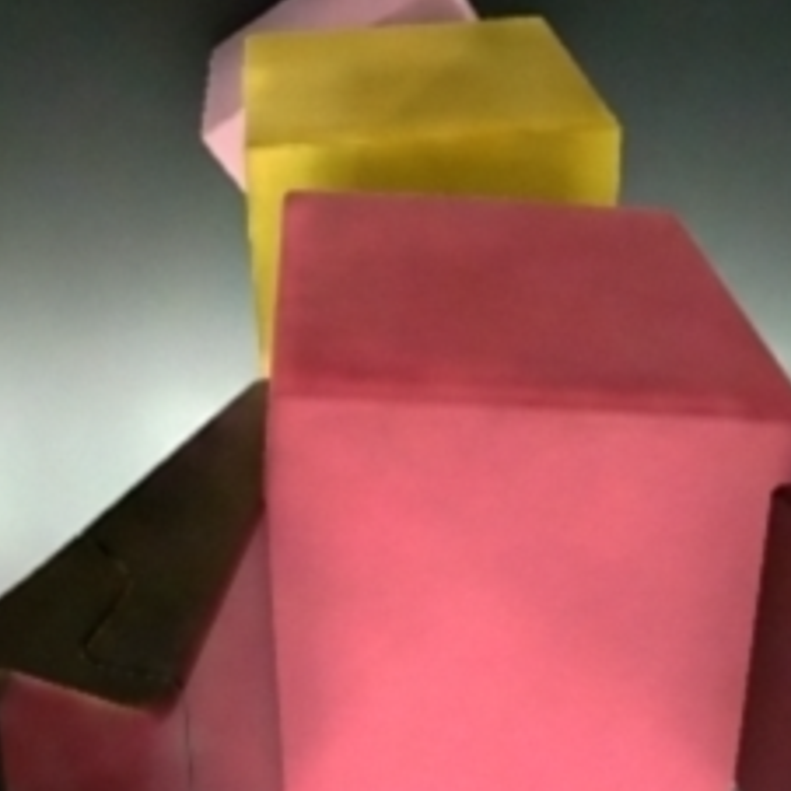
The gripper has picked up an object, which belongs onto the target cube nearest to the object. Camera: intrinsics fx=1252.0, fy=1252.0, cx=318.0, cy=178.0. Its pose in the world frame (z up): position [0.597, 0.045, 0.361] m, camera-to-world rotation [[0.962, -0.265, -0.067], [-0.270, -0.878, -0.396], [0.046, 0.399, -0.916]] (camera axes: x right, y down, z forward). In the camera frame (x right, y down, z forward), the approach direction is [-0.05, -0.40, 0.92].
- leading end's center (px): (457, 373)
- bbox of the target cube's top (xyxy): [241, 121, 625, 462]
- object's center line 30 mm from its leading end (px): (503, 589)
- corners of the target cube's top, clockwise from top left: (241, 145), (625, 121), (608, 438), (266, 462)
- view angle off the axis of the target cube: 30°
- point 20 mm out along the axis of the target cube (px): (468, 420)
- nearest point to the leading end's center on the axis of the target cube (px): (445, 334)
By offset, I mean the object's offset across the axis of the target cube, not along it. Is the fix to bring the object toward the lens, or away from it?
Toward the lens, 4.5 mm.
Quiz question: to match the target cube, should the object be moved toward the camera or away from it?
Toward it
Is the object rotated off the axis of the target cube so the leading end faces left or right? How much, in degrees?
right, 2°
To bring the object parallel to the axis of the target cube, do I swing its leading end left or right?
left
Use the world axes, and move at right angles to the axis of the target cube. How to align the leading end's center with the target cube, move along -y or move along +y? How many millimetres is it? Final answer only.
+y, 4.5 mm
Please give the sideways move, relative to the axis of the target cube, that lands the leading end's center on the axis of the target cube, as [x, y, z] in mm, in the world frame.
[-0.2, 4.5, 0.0]
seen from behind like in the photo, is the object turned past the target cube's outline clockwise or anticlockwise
clockwise
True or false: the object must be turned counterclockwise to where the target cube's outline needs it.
True
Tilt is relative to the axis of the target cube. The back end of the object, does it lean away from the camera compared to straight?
No
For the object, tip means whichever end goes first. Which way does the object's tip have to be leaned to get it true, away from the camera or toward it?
Toward
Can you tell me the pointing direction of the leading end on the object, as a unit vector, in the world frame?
[0.03, -0.05, -1.00]
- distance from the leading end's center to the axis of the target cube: 4.5 mm
